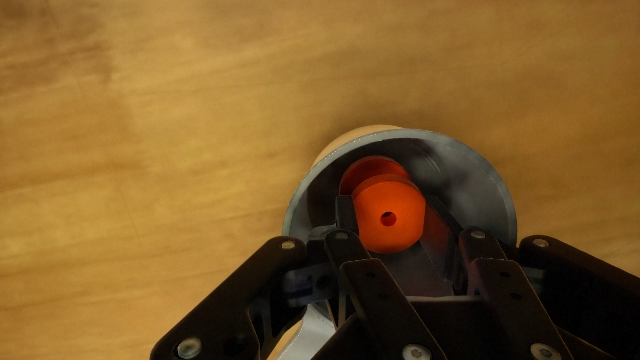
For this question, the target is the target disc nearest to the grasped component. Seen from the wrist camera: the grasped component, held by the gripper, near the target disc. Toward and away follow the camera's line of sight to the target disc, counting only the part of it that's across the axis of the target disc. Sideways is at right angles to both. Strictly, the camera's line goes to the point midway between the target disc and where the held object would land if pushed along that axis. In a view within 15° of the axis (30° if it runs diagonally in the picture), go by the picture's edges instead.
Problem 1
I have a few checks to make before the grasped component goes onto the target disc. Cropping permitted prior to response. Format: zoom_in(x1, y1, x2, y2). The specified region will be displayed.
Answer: zoom_in(310, 110, 490, 290)
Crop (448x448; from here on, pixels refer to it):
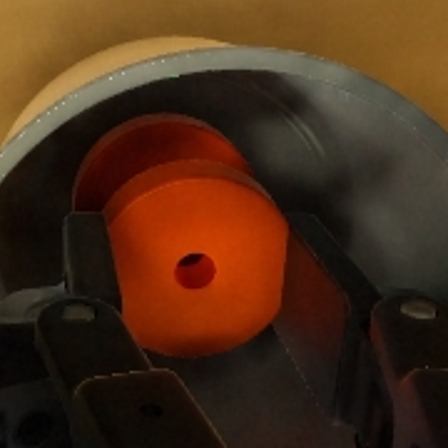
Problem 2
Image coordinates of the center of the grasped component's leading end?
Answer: [186, 248]
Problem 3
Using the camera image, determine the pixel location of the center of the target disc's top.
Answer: [167, 214]
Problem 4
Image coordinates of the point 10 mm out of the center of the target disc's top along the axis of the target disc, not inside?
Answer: [174, 232]
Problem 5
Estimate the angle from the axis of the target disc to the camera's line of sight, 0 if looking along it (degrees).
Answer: 20°
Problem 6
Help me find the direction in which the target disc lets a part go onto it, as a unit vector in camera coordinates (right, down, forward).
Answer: [0.02, -0.28, 0.96]
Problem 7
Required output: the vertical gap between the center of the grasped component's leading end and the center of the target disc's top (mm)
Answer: 5.5 mm
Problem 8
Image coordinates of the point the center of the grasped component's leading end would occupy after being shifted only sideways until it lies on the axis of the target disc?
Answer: [170, 224]
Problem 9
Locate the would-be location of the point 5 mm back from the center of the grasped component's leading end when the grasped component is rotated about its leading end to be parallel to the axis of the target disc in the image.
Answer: [190, 257]
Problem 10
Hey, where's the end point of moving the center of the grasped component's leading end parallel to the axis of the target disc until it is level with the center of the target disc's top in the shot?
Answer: [181, 238]
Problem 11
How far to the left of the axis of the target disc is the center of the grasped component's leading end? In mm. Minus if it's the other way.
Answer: -0.9
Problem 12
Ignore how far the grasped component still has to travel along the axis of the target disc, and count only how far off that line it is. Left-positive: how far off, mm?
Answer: -0.9 mm
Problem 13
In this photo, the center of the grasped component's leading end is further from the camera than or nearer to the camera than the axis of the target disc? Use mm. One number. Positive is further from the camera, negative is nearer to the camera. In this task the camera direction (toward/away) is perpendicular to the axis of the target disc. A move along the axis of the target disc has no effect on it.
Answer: +5.7
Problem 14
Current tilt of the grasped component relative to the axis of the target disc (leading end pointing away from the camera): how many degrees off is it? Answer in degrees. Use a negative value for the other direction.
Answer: -4
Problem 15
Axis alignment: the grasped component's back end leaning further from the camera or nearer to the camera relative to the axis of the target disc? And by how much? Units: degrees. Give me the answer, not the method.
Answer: further, 4°
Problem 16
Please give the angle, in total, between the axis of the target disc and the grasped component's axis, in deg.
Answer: 4°
